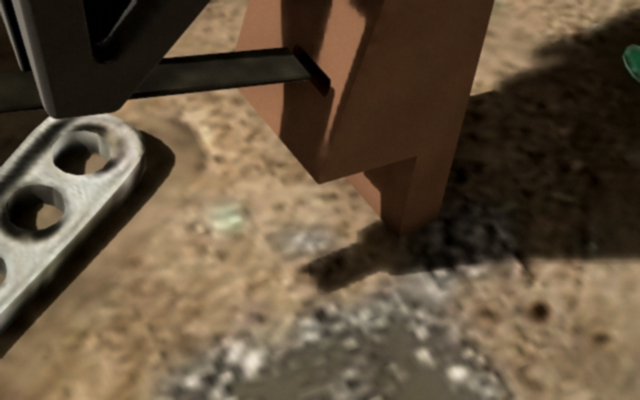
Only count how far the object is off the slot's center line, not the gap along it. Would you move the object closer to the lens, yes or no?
No

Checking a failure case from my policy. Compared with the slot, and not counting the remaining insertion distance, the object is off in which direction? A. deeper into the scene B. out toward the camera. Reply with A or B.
B

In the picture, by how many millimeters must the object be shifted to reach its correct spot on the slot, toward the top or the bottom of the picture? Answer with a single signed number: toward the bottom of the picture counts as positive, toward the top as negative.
+1.9 mm

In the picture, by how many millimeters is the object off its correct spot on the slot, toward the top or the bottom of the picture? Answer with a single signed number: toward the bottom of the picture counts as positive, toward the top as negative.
-1.9 mm

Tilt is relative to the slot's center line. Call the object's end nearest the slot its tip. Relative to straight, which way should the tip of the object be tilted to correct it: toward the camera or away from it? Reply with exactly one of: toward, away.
away

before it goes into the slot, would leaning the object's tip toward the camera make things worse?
yes

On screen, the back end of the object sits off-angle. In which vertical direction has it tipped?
Up
